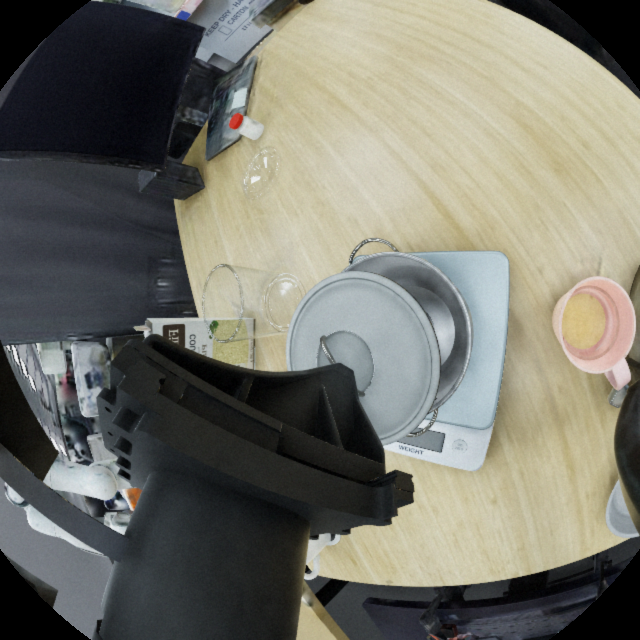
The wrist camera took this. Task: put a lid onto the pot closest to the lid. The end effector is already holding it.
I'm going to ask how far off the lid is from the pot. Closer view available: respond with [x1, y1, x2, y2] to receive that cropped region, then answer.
[220, 210, 600, 590]
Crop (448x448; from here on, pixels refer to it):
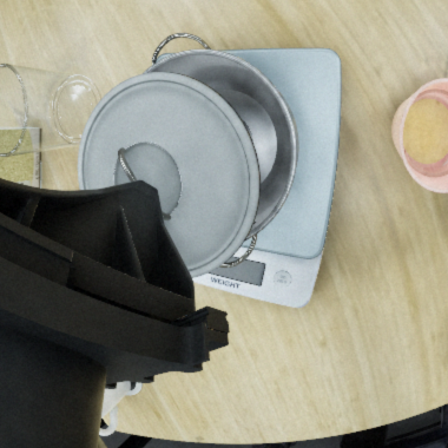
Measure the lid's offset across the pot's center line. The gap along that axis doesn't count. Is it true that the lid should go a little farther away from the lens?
No
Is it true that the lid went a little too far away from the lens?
Yes
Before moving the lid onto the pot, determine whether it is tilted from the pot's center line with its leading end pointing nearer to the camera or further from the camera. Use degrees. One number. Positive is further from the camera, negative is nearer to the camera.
-1
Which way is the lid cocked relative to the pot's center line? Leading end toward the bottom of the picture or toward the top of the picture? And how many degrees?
down, 1 degree
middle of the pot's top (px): [193, 152]
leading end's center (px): [156, 179]
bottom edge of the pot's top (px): [220, 249]
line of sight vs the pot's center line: 25 degrees
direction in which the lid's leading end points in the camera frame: [0.63, -0.04, 0.78]
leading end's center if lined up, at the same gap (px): [180, 155]
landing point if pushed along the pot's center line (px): [170, 174]
